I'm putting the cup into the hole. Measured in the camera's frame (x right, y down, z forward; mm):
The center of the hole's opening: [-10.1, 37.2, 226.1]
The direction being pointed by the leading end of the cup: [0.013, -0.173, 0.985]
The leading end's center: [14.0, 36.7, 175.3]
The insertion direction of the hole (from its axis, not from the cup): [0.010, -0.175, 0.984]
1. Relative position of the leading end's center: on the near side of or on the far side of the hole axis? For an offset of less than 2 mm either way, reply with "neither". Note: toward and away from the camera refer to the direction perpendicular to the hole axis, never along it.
near side

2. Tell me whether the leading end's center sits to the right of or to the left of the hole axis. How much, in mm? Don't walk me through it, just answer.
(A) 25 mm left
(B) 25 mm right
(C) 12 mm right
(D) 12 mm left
B

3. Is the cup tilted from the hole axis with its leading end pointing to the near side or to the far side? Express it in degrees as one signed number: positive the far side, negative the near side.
0
